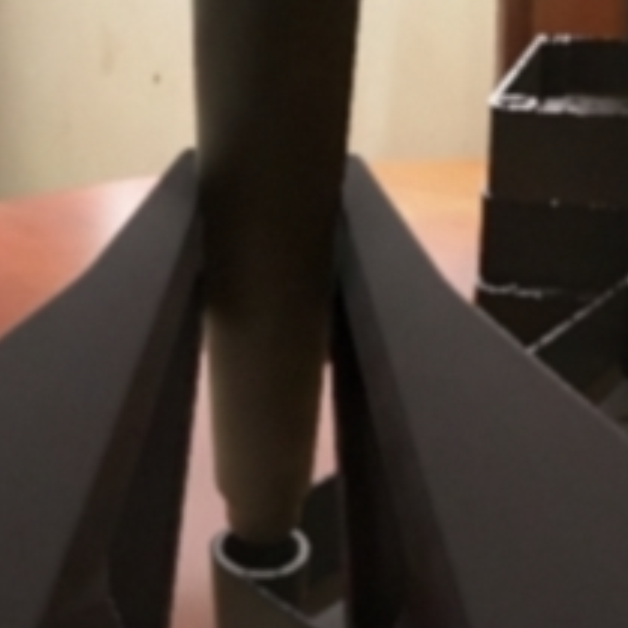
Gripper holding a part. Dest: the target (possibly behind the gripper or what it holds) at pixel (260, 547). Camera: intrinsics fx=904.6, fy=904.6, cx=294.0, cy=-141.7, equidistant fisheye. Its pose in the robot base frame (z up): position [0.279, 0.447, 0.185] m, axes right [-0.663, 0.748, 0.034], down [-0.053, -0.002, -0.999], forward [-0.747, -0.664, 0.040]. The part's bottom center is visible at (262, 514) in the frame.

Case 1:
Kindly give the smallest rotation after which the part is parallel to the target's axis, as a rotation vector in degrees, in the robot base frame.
[18, -19, 0]

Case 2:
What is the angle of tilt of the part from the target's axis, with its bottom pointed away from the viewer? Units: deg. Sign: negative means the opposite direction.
26

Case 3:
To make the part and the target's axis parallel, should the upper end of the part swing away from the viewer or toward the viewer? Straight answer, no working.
Away

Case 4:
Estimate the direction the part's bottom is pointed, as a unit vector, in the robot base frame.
[-0.33, -0.30, -0.90]

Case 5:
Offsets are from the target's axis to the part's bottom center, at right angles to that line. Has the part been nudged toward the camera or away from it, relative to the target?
Away from it

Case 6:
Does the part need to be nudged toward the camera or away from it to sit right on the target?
Toward it

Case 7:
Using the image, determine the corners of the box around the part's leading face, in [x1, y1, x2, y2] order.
[225, 484, 299, 545]

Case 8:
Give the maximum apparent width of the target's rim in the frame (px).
76 px

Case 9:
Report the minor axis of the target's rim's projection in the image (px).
46 px

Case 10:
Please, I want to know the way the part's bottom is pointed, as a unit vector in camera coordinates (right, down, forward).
[-0.03, 0.91, 0.40]

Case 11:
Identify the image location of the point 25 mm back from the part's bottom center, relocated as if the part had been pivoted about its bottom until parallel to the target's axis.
(265, 408)

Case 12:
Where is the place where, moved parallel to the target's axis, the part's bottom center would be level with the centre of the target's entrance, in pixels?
(262, 538)
